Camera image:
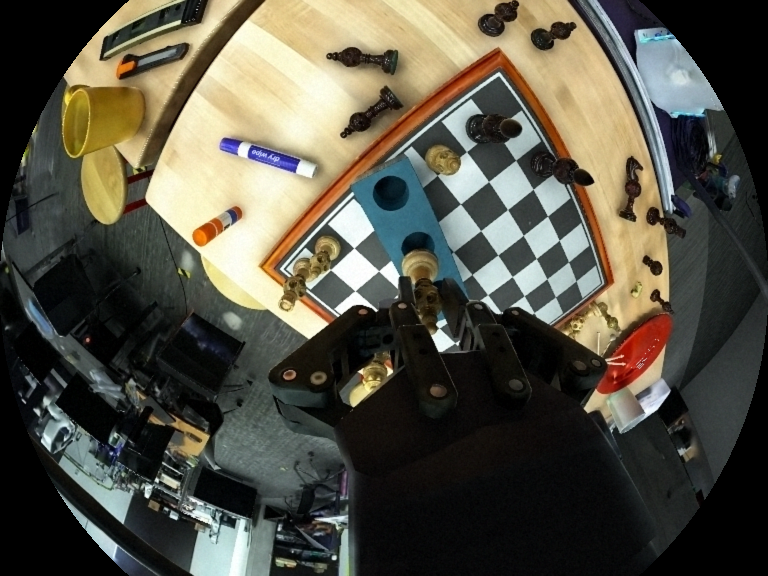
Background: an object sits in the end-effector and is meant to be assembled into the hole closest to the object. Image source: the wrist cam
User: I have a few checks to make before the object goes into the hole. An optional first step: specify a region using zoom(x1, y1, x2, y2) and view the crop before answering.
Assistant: zoom(350, 200, 510, 360)
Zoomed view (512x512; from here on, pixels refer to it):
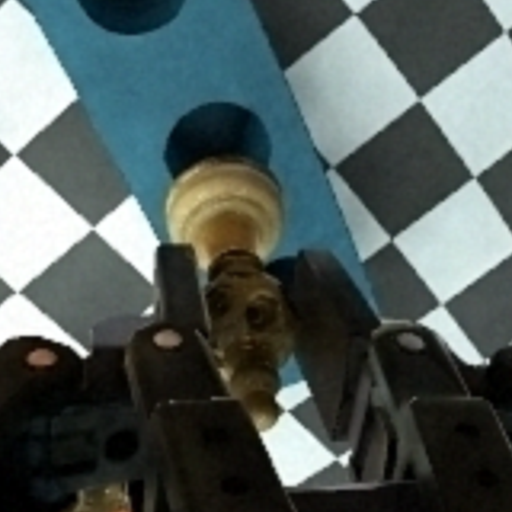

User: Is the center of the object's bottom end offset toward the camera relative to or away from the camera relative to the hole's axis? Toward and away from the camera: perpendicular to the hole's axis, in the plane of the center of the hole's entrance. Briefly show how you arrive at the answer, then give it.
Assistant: Leading end at (224, 205), hole at (218, 152)
Gap along the axis ≈ 35.5 mm
Pushed straight in, it lands at (210, 146)
Its miss has a component of 8.3 px toward the camera
Scale that way ≈ 3.34 px/mm
Offset = 8.3 / 3.34 = 2.5 mm
=> Toward

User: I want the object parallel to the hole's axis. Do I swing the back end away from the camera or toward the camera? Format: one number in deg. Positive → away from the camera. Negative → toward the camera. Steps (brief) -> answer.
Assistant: If it were straight, the object would be seen about 28° from end-on
It's seen about 35° from end-on
Its back end leans 35 - 28 = 7° away from the camera, so its leading end points toward the camera
=> -7

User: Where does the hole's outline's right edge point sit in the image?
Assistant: (271, 139)

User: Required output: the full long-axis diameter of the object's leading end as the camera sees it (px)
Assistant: 121

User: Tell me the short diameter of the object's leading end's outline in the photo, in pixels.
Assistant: 99

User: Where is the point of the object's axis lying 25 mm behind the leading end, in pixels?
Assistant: (237, 271)

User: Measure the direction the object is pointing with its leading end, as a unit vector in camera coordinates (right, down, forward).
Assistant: [0.00, -0.63, 0.78]

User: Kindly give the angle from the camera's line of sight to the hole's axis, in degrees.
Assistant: 24

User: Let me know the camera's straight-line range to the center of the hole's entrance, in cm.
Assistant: 23.3 cm

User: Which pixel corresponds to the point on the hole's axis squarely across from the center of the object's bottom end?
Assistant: (234, 212)
